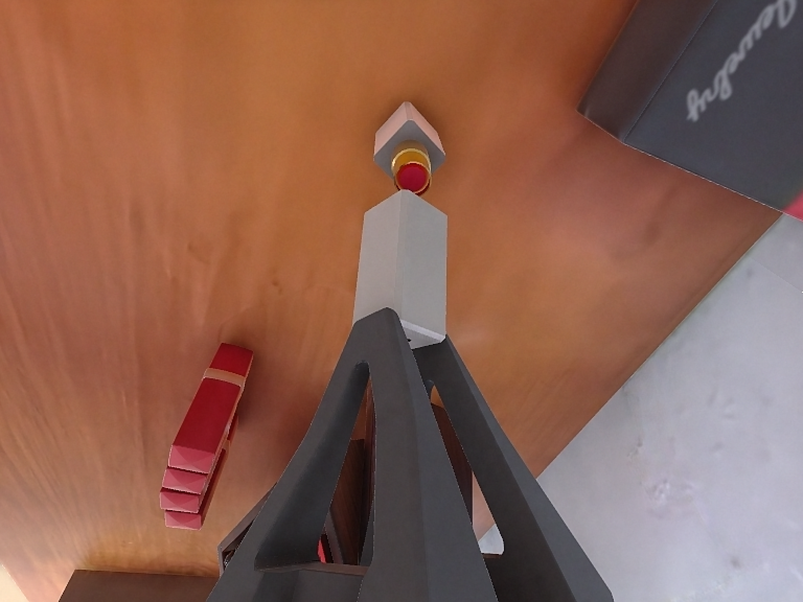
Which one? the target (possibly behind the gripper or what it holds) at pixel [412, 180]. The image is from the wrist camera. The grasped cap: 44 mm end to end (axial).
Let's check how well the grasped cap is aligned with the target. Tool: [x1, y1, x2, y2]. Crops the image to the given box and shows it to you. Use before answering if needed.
[290, 120, 510, 340]
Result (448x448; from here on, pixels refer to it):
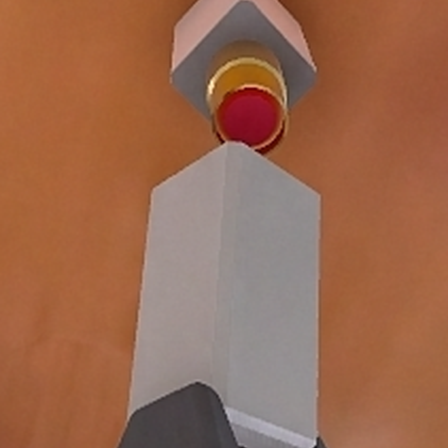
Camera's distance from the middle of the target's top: 14.5 cm
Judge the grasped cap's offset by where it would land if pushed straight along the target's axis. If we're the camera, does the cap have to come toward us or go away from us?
toward us
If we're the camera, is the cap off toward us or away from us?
away from us
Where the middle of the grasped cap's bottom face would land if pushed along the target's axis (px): [233, 174]
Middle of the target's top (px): [250, 123]
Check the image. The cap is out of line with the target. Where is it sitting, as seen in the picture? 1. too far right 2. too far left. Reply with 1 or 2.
2
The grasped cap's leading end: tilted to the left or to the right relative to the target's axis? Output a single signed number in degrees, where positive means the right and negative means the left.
8
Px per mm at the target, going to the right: 5.9
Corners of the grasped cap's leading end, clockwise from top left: [145, 193], [234, 137], [326, 199], [236, 244]
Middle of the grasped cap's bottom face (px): [235, 196]
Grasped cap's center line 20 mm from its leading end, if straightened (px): [240, 255]
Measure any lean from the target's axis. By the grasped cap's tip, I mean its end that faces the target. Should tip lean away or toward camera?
away
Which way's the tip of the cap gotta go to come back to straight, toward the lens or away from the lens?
Away
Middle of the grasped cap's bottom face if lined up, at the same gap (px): [252, 143]
